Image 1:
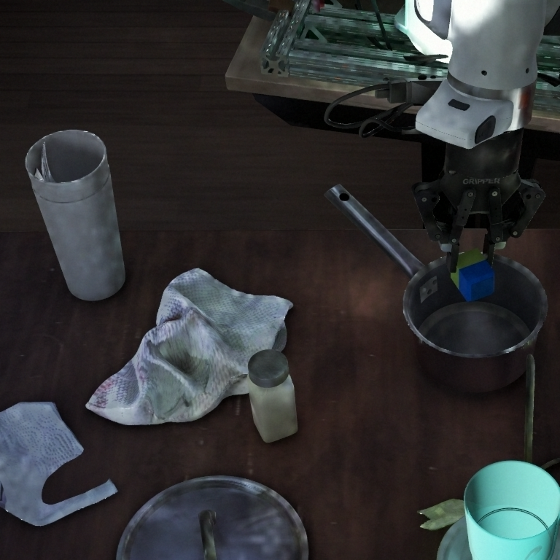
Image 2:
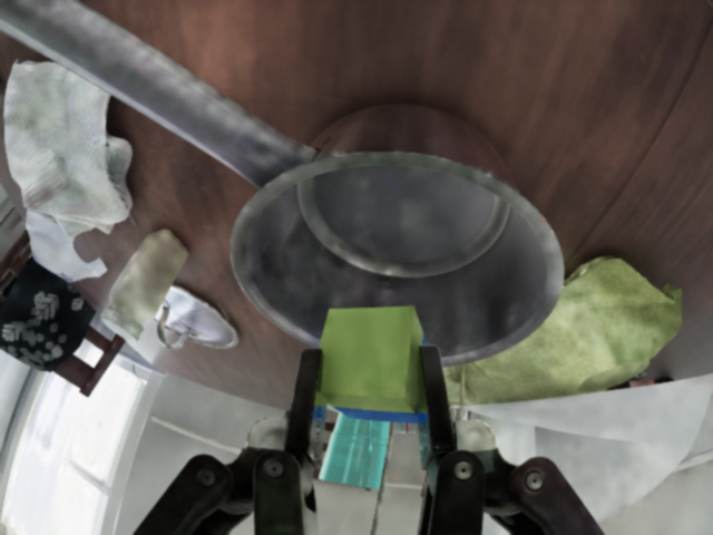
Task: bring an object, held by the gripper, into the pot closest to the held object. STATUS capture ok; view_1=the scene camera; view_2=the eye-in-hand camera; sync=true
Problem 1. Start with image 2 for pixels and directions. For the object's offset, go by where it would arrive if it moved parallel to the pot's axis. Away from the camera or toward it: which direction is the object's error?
Toward the camera.
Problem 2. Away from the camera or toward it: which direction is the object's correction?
Away from the camera.
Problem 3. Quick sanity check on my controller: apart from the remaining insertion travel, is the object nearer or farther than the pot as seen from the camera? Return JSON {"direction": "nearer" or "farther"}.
{"direction": "nearer"}
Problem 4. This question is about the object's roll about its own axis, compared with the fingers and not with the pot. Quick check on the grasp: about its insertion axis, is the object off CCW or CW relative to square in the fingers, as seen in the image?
CCW
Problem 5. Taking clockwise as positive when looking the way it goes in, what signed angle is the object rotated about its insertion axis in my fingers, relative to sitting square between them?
-16°
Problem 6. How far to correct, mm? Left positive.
-1.4 mm
